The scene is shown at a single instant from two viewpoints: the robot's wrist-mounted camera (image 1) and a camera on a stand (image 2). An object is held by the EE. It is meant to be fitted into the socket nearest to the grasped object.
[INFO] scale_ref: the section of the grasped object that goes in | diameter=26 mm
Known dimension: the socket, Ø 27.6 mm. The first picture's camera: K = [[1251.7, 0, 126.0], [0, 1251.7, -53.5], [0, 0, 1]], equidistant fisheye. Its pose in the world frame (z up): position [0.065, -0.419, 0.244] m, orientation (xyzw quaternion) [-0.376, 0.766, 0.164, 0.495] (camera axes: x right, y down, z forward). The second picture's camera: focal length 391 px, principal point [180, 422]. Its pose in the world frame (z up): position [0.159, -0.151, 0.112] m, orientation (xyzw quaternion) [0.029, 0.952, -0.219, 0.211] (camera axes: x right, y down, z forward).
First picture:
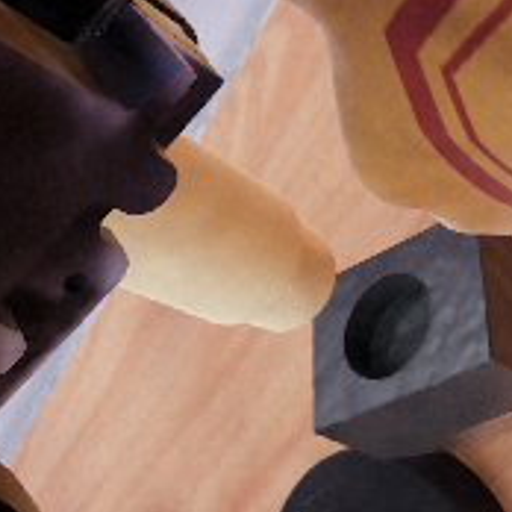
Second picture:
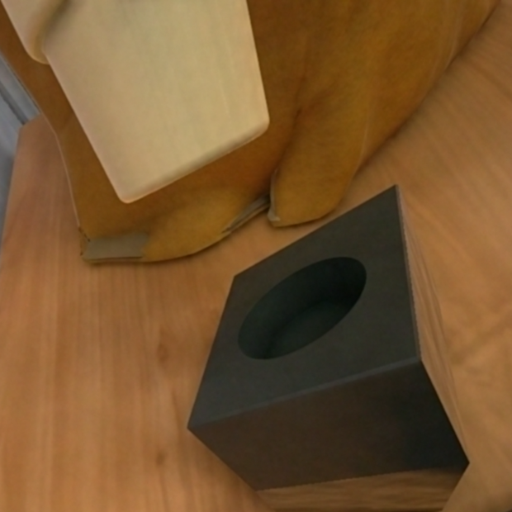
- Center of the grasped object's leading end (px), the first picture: [289, 278]
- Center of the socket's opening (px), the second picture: [295, 307]
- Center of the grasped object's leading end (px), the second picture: [193, 169]
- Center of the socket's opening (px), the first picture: [386, 325]
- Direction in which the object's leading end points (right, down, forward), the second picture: [0.40, 0.76, 0.51]
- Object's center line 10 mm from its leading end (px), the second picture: [166, 94]
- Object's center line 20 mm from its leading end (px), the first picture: [242, 255]
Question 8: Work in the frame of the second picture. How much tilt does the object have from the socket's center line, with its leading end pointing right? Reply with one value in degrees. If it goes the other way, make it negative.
-15.5
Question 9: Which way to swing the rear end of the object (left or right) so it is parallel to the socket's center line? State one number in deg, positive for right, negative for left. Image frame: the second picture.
-15.5
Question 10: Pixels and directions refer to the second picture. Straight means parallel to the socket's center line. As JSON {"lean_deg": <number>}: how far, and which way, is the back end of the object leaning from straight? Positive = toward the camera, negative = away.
{"lean_deg": -6.7}
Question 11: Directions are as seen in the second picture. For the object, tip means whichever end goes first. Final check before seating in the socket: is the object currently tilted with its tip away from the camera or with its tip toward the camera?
It is tilted with its tip 6.7° toward the camera.
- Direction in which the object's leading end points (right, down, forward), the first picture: [0.61, 0.45, 0.66]
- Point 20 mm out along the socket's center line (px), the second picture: [241, 223]
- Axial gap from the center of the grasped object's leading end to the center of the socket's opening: 31.9 mm
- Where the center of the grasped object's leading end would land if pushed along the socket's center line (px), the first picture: [380, 325]
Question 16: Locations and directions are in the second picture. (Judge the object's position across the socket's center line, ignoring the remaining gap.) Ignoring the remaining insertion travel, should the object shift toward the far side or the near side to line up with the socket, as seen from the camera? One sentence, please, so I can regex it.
It should shift toward the far side.
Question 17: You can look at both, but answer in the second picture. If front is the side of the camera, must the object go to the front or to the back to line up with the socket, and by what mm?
To the back, 1.5 mm.
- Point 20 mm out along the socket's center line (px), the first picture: [331, 297]
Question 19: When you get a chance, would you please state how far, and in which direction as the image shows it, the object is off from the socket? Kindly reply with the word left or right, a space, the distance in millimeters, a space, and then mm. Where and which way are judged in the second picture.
left 1.5 mm
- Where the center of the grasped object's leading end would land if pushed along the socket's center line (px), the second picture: [290, 314]
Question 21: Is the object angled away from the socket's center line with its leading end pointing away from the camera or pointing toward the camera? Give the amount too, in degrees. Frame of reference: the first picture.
16.8° away
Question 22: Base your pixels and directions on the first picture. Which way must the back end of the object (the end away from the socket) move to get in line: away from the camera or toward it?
Away from the camera
